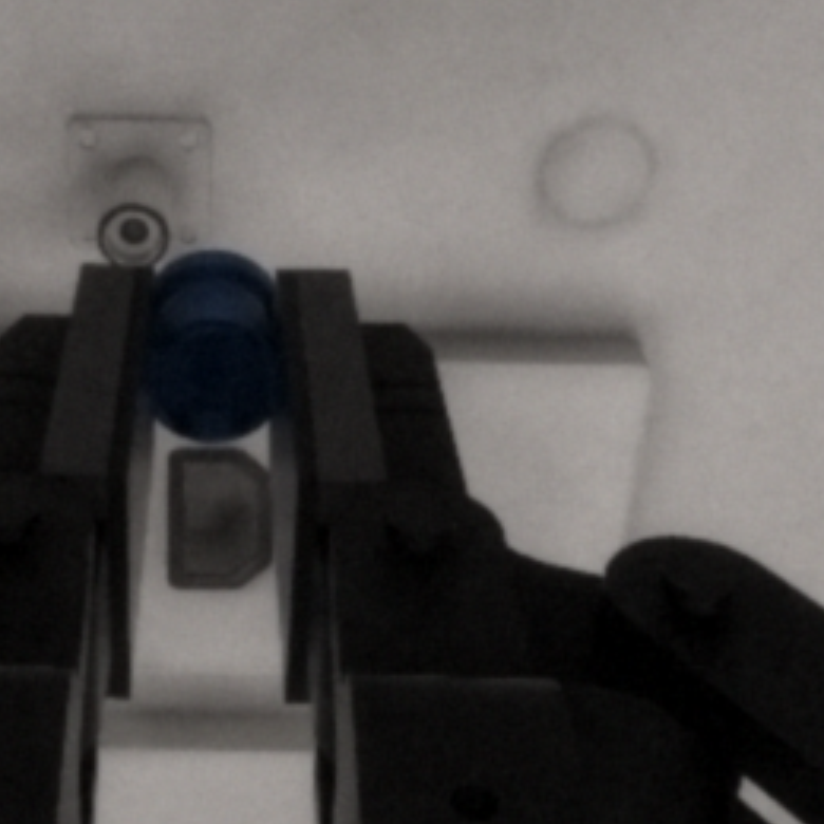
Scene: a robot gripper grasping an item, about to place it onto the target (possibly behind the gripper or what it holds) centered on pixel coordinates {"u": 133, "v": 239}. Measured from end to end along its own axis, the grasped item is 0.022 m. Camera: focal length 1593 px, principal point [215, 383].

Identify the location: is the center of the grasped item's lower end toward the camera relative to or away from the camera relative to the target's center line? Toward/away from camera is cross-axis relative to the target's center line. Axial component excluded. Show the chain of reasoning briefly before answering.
Leading end at [212, 311], target at [133, 239]
Gap along the axis ≈ 24.6 mm
Pushed straight on, it lands at [213, 214]
Its miss has a component of 29.7 px toward the camera
Scale that way ≈ 7.97 px/mm
Offset = 29.7 / 7.97 = 3.7 mm
Answer: toward
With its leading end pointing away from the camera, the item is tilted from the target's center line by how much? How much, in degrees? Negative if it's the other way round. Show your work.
Leading end at [212, 311]
20 mm back along its center line: [211, 411]
If it were straight, that would be at [212, 412]
The difference has a component of 0.7 px toward the camera
At about 9.55 px/mm, that's 0.7 / 9.55 = 0.1 mm
Its rear end leans asin(0.1 / 20) = 0° that way
Answer: 0
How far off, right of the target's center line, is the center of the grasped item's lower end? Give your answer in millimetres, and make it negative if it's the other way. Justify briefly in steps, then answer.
Leading end at [212, 311], target at [133, 239]
Gap along the axis ≈ 24.6 mm
Pushed straight on, it lands at [213, 214]
Its miss has a component of 78.7 px right
Scale that way ≈ 8.69 px/mm
Offset = 78.7 / 8.69 = 9.1 mm
Answer: 9.1
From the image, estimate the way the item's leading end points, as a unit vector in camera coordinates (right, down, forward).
[0.00, -0.49, 0.87]
